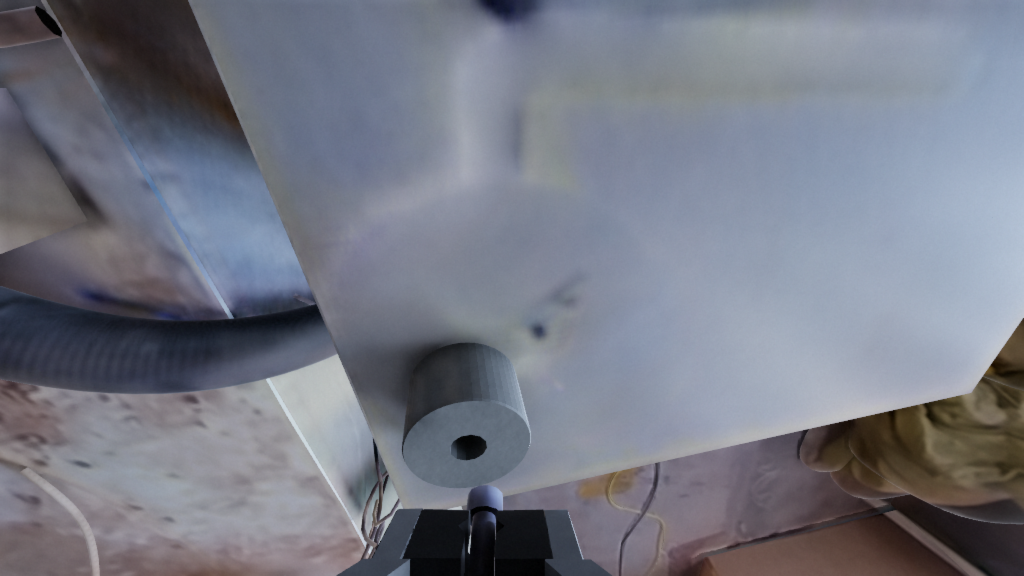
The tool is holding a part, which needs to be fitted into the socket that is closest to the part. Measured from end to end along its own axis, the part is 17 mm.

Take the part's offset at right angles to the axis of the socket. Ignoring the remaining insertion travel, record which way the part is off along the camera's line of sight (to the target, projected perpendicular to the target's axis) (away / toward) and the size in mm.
Toward, 2.1 mm
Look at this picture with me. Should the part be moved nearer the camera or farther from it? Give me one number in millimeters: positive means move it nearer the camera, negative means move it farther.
-2.1 mm
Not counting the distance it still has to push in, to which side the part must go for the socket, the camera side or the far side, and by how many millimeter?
To the far side, 2.1 mm.
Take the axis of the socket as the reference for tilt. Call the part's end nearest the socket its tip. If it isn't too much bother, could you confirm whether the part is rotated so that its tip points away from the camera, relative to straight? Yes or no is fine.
Yes
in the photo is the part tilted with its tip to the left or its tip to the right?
right
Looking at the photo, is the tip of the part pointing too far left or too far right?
It's pointing too far right.
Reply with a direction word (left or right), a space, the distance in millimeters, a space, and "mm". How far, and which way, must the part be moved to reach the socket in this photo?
left 3.1 mm
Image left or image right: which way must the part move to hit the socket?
Image left
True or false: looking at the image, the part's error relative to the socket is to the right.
True
